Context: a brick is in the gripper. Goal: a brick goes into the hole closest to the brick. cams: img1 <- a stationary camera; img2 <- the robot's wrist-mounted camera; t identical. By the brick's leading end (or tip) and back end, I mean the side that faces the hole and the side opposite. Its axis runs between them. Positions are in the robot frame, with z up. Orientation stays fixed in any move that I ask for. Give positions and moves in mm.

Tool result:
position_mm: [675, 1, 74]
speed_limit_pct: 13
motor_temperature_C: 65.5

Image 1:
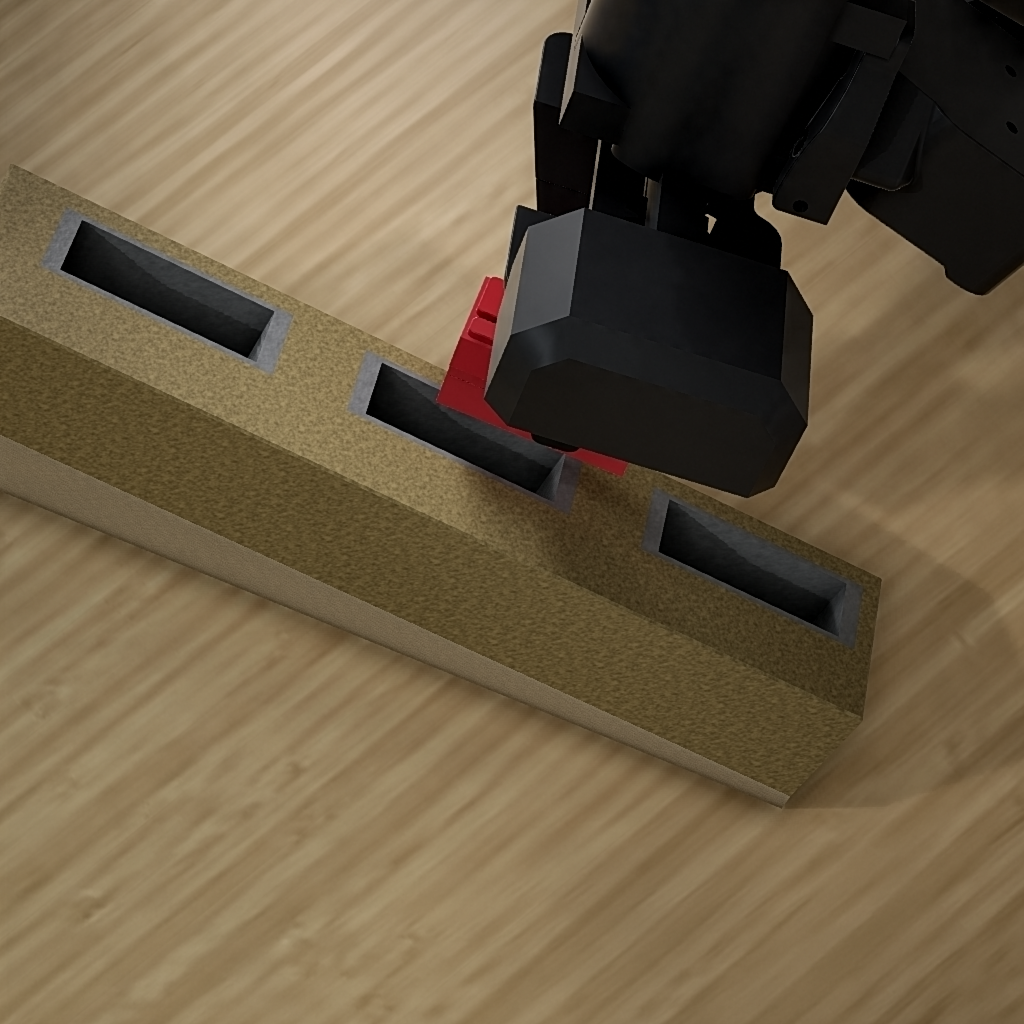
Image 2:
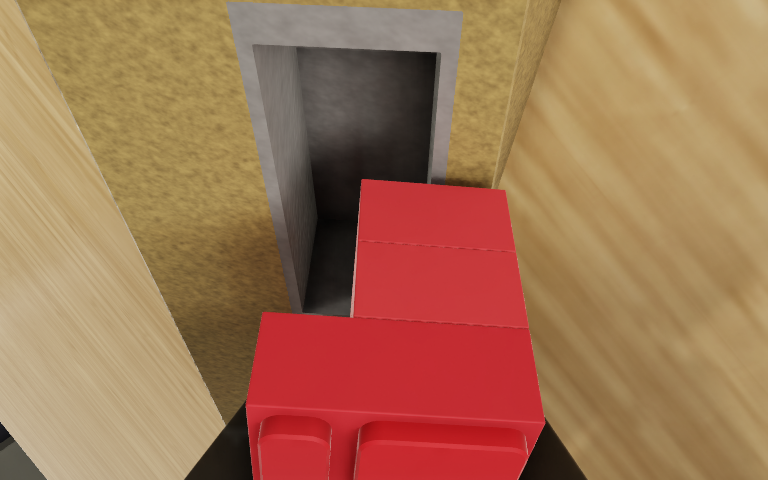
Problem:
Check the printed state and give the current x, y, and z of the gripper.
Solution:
[675, 1, 74]
